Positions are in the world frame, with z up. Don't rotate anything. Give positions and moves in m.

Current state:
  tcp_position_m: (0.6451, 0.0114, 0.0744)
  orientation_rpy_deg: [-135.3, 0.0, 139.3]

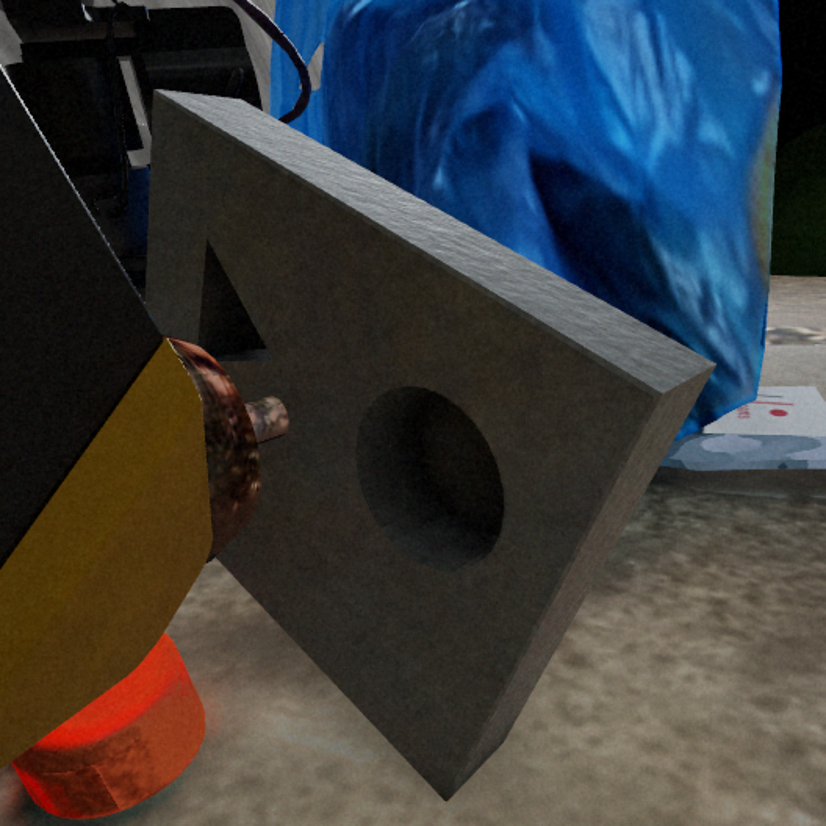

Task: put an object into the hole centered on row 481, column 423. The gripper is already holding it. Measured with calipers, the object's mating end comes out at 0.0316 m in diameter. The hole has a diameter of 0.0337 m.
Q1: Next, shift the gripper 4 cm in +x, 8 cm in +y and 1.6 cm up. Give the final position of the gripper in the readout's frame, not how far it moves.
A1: (0.6851, 0.0914, 0.0904)
